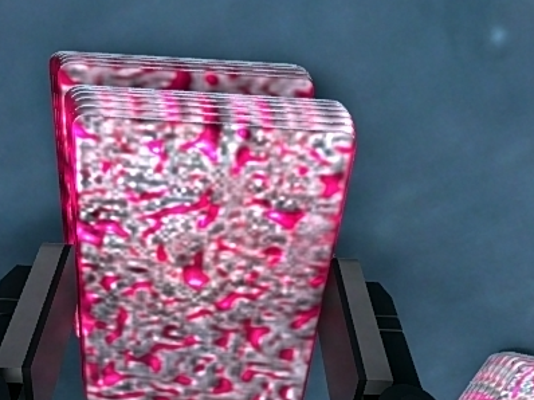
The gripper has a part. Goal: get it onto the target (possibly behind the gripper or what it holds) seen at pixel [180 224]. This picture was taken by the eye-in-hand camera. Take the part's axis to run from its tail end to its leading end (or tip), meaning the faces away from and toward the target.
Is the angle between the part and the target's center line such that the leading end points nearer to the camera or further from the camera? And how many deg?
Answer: 0 degrees
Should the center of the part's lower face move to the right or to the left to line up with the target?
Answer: left
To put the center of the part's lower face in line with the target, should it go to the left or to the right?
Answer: left
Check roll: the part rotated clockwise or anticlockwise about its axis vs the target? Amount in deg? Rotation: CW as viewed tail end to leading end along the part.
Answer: 0 degrees
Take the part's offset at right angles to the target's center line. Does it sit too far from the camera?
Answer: No.
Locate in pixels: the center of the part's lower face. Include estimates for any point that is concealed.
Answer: [200, 258]
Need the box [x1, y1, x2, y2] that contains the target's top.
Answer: [54, 58, 316, 347]
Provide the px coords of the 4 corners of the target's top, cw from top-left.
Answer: [54, 58], [316, 75], [274, 347], [73, 341]
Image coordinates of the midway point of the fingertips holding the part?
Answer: [201, 284]
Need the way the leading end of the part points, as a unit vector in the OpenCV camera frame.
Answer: [-0.04, -0.48, 0.87]
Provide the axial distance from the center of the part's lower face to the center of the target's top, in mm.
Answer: 14 mm
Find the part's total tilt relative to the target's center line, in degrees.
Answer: 0 degrees
